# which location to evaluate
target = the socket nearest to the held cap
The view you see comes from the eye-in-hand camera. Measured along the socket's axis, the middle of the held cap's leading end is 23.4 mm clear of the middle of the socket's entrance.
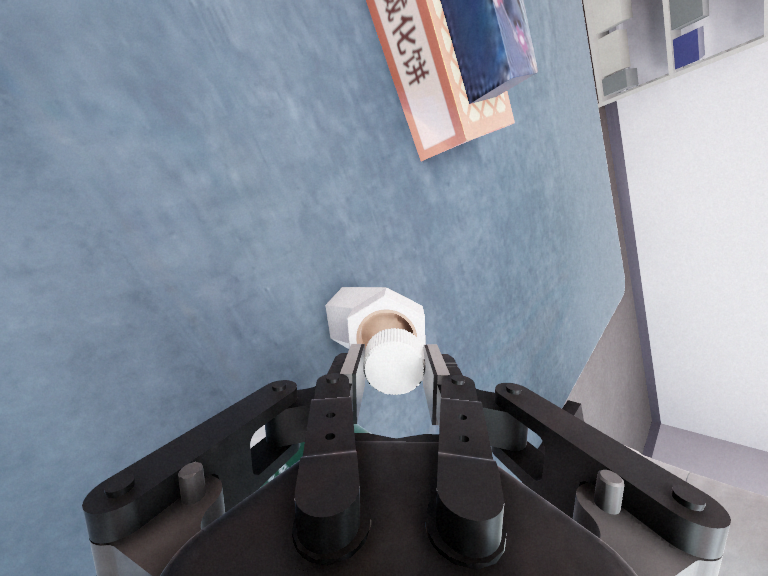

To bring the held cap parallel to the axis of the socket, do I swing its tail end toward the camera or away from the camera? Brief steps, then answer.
Leading end at (394, 354)
10 mm back along its center line: (394, 365)
If it were straight, that would be at (393, 363)
The difference has a component of 2.3 px away from the camera
At about 1.87 px/mm, that's 2.3 / 1.87 = 1.2 mm
Its tail end leans asin(1.2 / 10) = 7° that way, so its leading end points toward the camera
Answer: Toward
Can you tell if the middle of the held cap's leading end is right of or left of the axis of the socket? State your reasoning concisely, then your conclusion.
Leading end at (394, 354), socket at (386, 338)
Gap along the axis ≈ 23.4 mm
Pushed straight in, it lands at (395, 338)
Its miss has a component of 8.9 px right
Scale that way ≈ 1.66 px/mm
Offset = 8.9 / 1.66 = 5.4 mm
Answer: Right
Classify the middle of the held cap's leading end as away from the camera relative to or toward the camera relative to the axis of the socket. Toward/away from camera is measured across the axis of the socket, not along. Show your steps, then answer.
Leading end at (394, 354), socket at (386, 338)
Gap along the axis ≈ 23.4 mm
Pushed straight in, it lands at (395, 338)
Its miss has a component of 1.7 px toward the camera
Scale that way ≈ 1.56 px/mm
Offset = 1.7 / 1.56 = 1.1 mm
Answer: Toward
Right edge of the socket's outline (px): (413, 341)
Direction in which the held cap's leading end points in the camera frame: [0.04, -0.33, 0.94]
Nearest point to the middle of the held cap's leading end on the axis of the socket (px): (384, 355)
